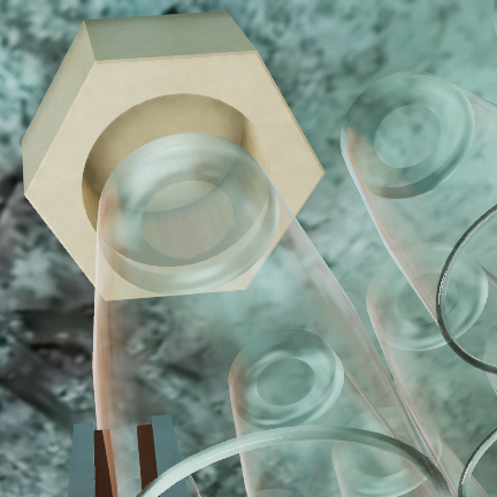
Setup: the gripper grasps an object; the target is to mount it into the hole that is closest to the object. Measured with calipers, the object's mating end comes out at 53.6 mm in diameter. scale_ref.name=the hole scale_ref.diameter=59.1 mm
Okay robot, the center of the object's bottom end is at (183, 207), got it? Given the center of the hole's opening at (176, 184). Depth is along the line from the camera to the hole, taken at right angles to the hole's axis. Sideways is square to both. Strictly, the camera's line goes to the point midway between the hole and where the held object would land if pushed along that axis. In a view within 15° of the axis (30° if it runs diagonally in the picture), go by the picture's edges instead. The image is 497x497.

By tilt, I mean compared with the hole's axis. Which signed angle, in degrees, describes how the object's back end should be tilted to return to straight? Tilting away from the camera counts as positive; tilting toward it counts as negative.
-7°
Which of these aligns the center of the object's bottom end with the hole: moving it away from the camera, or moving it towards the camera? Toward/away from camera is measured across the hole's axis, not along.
away
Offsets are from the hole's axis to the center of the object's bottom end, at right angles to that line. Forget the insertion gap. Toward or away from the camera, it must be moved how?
Away from the camera
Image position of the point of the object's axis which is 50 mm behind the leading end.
(221, 334)
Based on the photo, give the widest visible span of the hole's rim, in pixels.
192 px
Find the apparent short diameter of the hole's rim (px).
170 px
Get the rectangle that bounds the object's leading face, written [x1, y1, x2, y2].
[98, 132, 268, 275]
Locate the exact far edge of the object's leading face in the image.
(207, 269)
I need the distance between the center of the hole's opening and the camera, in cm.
29.4 cm
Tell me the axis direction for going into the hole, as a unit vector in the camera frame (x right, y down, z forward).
[-0.10, -0.49, 0.87]
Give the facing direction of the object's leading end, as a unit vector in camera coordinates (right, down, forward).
[-0.10, -0.59, 0.80]
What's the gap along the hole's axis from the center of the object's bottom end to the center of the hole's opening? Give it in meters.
0.0431 m
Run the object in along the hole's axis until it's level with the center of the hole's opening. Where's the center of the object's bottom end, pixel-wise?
(159, 143)
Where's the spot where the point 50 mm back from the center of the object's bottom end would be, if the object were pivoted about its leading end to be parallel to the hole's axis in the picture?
(222, 310)
